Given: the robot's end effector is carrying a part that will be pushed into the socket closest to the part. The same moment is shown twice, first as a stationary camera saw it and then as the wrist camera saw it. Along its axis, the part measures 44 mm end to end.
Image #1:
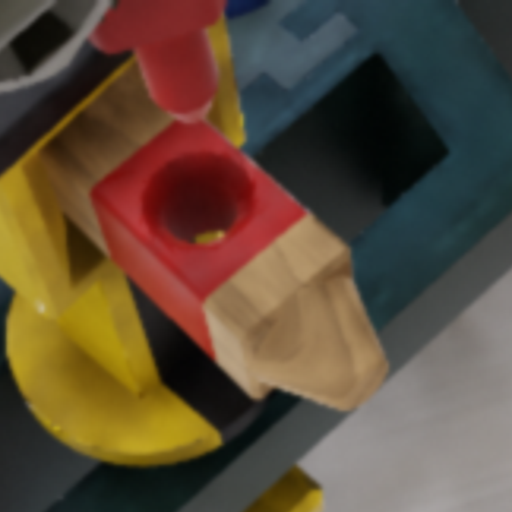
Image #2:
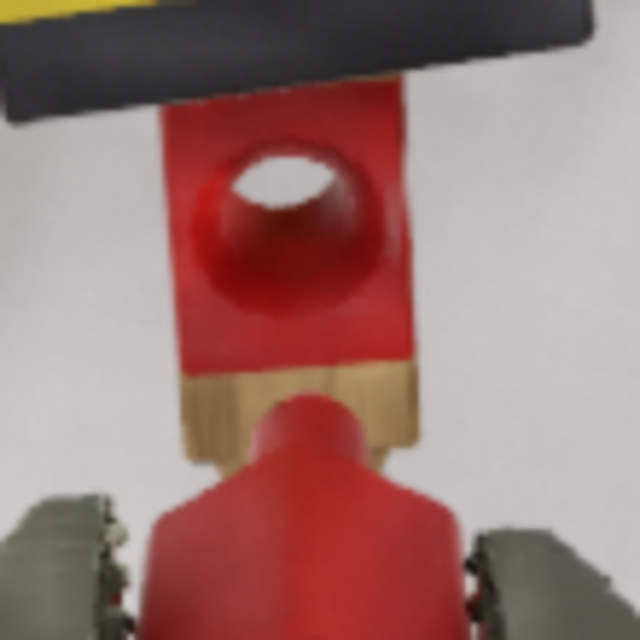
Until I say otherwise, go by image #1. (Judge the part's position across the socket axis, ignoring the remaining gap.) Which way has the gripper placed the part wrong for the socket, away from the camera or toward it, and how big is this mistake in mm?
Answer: Toward the camera, 2.7 mm.
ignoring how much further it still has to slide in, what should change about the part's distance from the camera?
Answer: make it farther
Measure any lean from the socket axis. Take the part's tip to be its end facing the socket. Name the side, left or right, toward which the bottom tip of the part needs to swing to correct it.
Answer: left
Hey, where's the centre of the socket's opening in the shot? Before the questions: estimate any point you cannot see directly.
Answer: [197, 200]
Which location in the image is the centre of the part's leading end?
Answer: [193, 111]
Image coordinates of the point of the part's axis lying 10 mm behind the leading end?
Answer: [174, 51]
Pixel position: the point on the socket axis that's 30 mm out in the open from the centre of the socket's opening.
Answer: [158, 29]
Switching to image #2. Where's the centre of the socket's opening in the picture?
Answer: [289, 230]
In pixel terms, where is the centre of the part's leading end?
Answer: [309, 411]
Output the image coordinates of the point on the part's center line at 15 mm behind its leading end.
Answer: [308, 530]
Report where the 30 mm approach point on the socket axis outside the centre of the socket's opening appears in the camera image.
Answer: [315, 442]
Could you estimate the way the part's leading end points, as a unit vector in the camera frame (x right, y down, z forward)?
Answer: [-0.01, -0.41, 0.91]
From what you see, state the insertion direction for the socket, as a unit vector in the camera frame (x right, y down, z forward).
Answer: [-0.07, -0.42, 0.90]
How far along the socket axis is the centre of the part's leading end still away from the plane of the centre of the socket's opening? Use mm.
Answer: 19.9 mm
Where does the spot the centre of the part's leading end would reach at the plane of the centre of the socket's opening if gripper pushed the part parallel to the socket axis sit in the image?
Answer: [292, 273]
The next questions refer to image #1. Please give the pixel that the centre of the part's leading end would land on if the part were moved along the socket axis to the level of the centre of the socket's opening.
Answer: [216, 217]
